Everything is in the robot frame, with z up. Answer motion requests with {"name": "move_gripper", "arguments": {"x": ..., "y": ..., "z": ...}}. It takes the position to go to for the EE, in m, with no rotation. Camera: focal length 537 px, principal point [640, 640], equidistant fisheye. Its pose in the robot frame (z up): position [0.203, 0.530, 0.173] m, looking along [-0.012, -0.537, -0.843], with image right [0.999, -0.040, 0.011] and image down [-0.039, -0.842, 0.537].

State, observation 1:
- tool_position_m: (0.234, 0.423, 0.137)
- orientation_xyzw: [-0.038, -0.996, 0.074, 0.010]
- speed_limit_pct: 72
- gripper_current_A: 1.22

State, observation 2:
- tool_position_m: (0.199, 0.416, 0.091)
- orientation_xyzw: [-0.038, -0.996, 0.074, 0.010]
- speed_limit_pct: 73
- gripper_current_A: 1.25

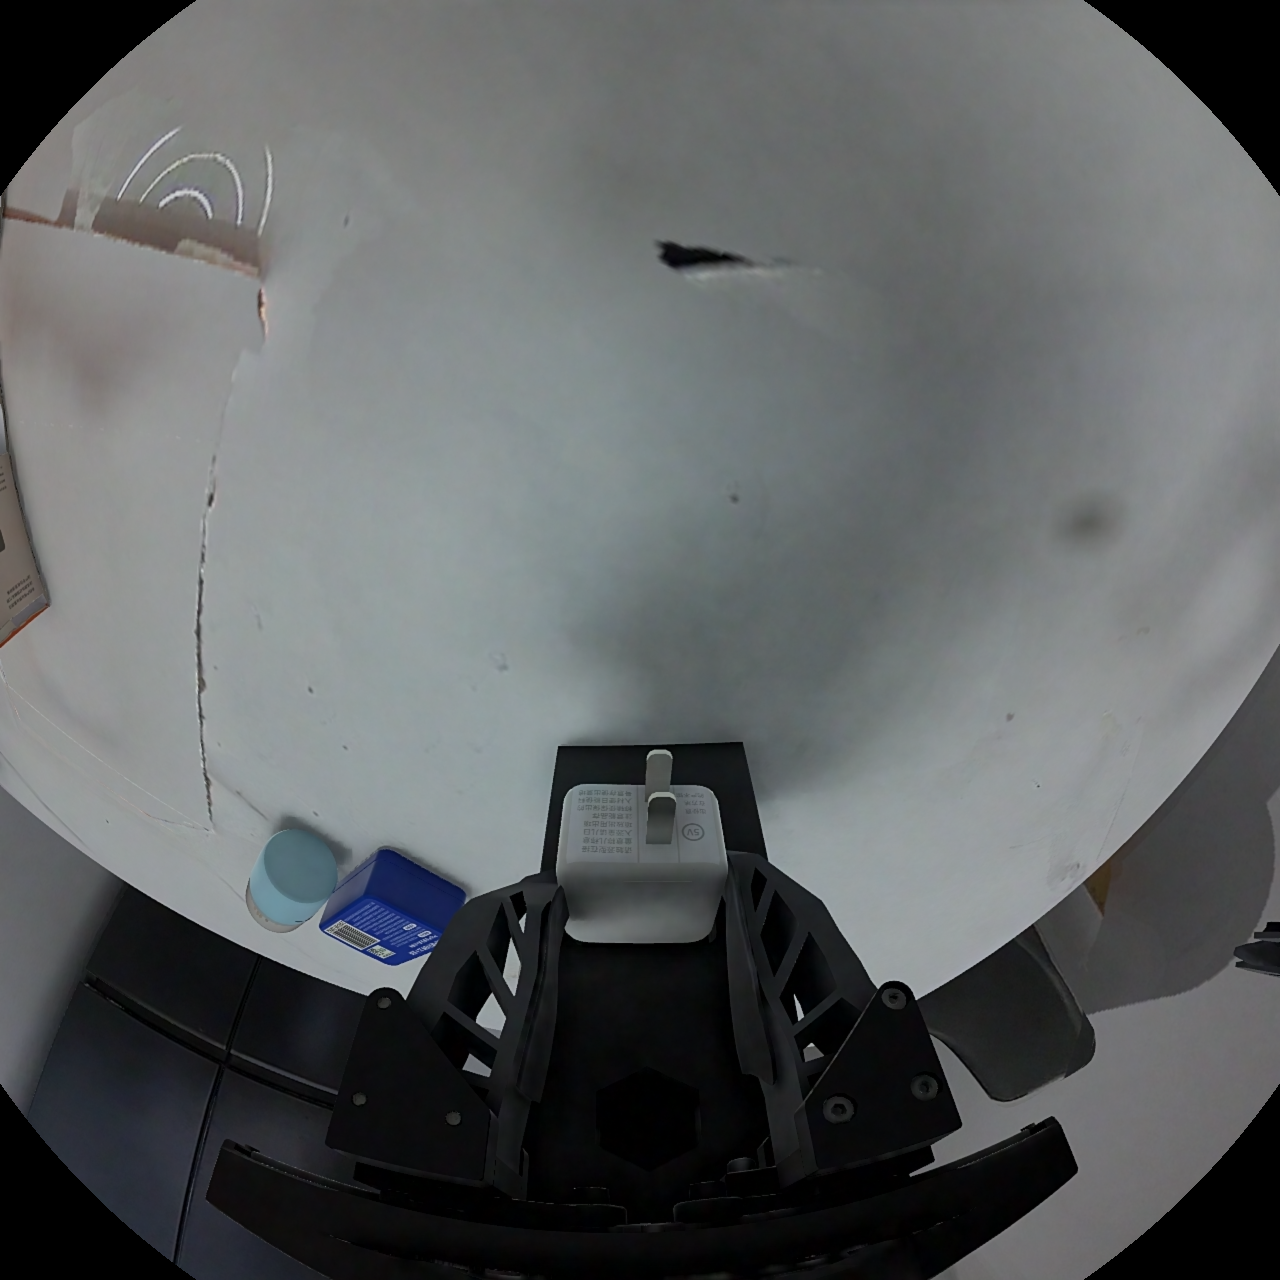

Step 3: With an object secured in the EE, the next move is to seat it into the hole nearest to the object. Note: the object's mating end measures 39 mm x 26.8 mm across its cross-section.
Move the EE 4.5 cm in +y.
{"name": "move_gripper", "arguments": {"x": 0.199, "y": 0.461, "z": 0.091}}

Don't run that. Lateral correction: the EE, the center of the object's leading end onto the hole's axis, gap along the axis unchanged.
{"name": "move_gripper", "arguments": {"x": 0.201, "y": 0.416, "z": 0.088}}
